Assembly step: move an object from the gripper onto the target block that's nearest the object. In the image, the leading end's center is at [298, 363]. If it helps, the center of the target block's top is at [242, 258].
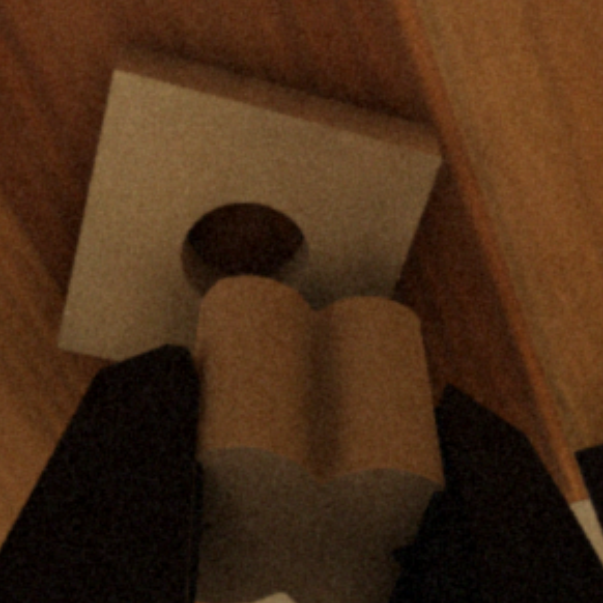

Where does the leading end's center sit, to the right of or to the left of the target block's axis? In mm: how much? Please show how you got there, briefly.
Leading end at [298, 363], target block at [242, 258]
Gap along the axis ≈ 15.4 mm
Pushed straight on, it lands at [295, 292]
Its miss has a component of 52.1 px right
Scale that way ≈ 7.47 px/mm
Offset = 52.1 / 7.47 = 7.0 mm
So: Right, 7.0 mm
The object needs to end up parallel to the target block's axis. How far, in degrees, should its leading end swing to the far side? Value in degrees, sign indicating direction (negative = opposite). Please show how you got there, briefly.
If it were straight, the object would be seen about 38° from end-on
It's seen about 43° from end-on
Its rear end leans 43 - 38 = 5° to the far side, so its leading end points to the near side
So: +5
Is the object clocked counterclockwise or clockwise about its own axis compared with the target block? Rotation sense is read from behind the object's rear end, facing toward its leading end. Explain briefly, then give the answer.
Across its leading end, its midline runs from [191, 345] to [403, 380]
Matched to the target block, that would run from [192, 341] to [402, 384]
So it's rolled about 3° counterclockwise
So: Counterclockwise
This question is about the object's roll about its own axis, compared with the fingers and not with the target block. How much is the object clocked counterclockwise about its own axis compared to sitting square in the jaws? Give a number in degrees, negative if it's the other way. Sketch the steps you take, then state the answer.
Across its leading end, its midline runs from [191, 345] to [403, 380]
Square in the fingers, that would run from [190, 347] to [404, 379]
So it's rolled about 1° clockwise
So: -1
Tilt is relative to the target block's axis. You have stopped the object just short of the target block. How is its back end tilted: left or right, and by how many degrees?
Left, 2°
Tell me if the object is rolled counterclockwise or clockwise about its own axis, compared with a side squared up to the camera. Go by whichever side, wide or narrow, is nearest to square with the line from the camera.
Clockwise
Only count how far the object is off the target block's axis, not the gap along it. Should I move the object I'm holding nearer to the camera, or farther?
I should move it nearer.
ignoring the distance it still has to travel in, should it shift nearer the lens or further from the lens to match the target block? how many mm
nearer the lens, 5.5 mm
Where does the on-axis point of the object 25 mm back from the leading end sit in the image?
[300, 530]
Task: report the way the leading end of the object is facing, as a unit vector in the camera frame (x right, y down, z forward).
[-0.01, -0.55, 0.84]
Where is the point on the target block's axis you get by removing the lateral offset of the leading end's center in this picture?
[240, 327]
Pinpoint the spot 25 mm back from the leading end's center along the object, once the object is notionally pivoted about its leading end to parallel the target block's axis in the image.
[307, 516]
